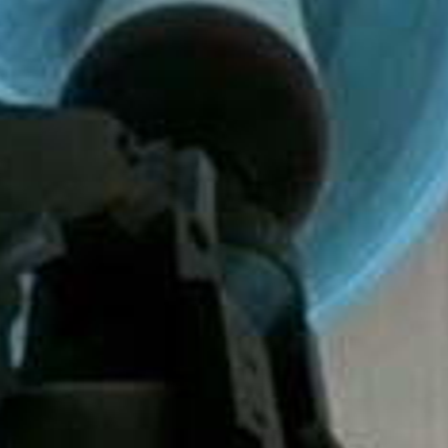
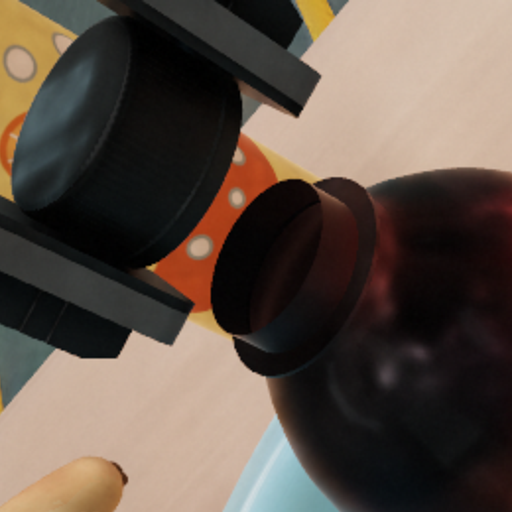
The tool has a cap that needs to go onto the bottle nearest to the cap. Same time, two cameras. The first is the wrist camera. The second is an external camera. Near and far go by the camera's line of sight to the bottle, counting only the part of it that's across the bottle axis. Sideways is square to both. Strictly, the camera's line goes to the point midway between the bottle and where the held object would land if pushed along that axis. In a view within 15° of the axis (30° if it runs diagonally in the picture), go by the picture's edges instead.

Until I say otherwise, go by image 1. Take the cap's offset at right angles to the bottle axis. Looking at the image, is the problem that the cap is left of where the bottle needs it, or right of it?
It's right of it.
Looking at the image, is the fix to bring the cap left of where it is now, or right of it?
The fix is to bring it left.
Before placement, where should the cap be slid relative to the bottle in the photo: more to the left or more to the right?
It should be slid more to the left.
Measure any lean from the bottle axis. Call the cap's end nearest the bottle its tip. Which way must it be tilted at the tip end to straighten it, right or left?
right
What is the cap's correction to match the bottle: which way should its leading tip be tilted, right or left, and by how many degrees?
Right, 1.6 degrees
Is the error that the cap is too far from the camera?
Yes
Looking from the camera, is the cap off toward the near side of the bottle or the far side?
Far side
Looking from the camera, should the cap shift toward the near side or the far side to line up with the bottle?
Near side
